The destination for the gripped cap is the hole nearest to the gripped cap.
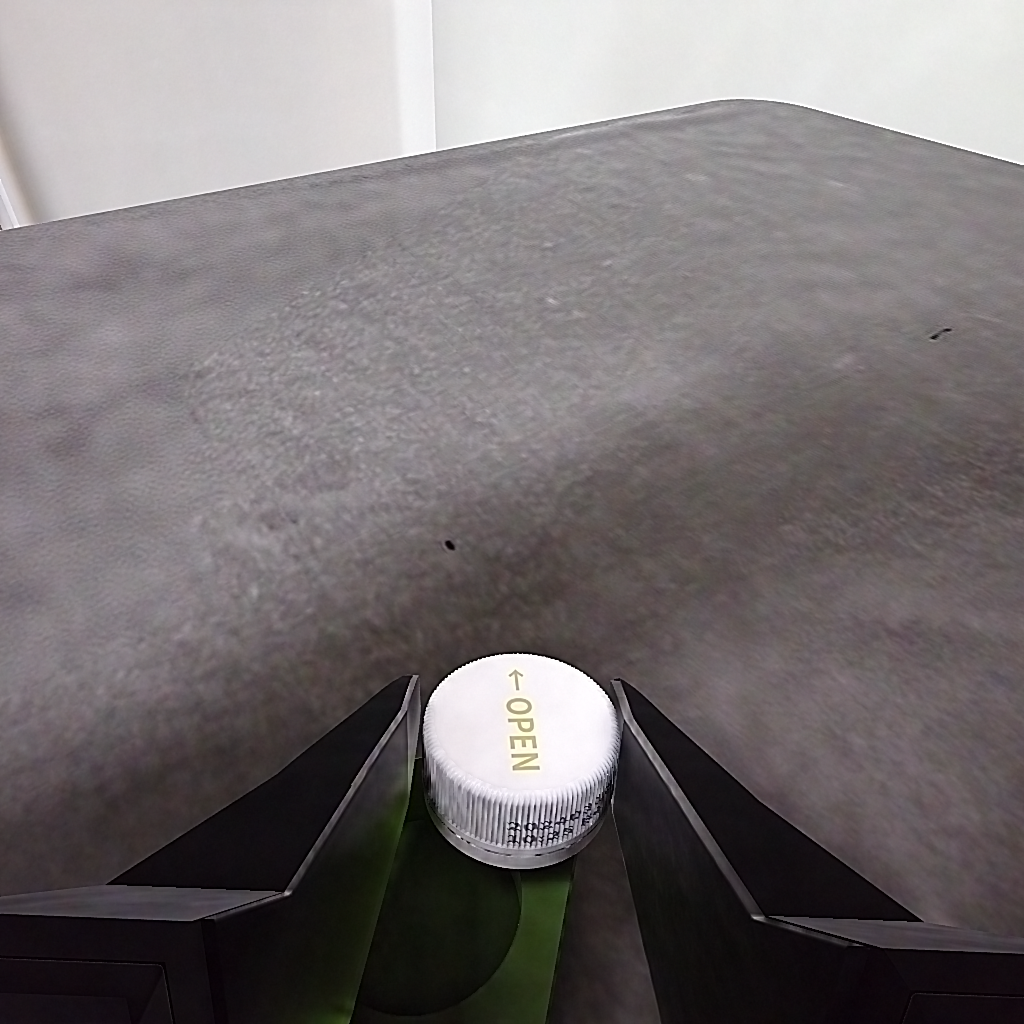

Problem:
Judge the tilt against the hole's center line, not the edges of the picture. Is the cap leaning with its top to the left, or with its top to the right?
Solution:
Top to the right
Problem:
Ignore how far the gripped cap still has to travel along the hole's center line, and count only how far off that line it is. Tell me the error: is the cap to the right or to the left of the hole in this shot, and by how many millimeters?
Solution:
To the right, 16 millimeters
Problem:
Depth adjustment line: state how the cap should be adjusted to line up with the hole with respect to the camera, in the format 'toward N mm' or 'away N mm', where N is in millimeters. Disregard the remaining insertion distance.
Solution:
toward 13 mm
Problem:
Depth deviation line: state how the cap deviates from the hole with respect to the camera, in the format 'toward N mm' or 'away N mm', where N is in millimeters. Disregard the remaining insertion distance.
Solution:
away 13 mm
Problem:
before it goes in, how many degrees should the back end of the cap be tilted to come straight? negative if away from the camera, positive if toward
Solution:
+11°
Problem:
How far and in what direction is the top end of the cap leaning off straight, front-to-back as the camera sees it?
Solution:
11° away from the camera
